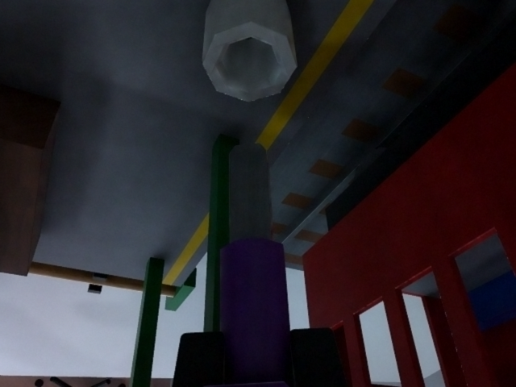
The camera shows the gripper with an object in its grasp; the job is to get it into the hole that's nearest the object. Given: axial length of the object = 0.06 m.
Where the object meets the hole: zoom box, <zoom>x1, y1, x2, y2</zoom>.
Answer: <zoom>110, 0, 400, 290</zoom>
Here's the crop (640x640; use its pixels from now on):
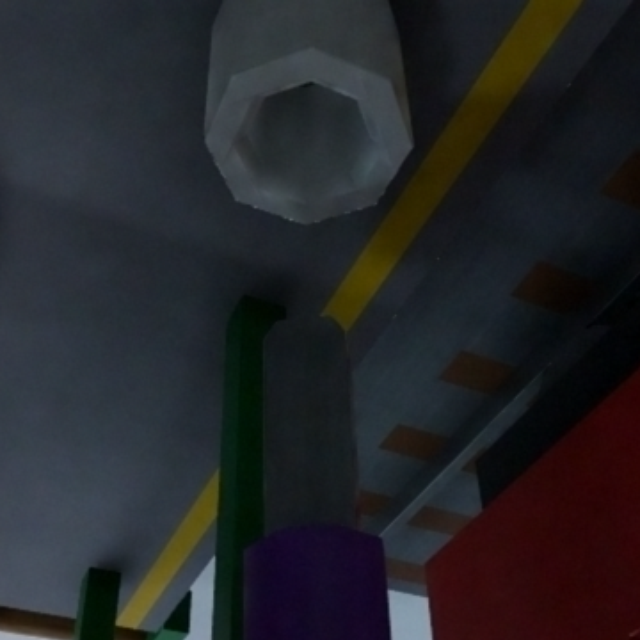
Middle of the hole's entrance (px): (309, 144)
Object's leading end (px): (308, 333)
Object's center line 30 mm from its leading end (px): (318, 617)
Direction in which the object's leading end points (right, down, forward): [-0.04, -0.86, 0.51]

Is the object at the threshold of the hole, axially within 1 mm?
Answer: No
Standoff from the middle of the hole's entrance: 24.4 mm
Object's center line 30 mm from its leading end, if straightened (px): (314, 601)
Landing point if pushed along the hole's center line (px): (304, 179)

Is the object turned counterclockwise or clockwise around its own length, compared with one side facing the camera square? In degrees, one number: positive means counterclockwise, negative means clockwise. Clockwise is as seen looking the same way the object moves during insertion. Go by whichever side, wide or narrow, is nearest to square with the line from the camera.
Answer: 6

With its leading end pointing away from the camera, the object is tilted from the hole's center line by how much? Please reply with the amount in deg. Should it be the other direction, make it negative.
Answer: -7

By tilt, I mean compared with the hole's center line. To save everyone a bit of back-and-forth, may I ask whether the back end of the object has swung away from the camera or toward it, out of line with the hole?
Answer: Away

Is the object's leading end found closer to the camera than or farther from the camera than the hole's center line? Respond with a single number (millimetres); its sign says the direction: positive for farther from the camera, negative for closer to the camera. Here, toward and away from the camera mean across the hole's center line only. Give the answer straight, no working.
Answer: 4.9

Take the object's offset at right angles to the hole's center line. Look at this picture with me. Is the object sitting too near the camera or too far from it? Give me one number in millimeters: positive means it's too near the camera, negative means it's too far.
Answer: -4.9 mm

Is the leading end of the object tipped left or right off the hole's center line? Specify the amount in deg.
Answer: Left, 1 deg

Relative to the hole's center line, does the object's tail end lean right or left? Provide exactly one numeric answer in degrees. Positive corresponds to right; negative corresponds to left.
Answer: 1
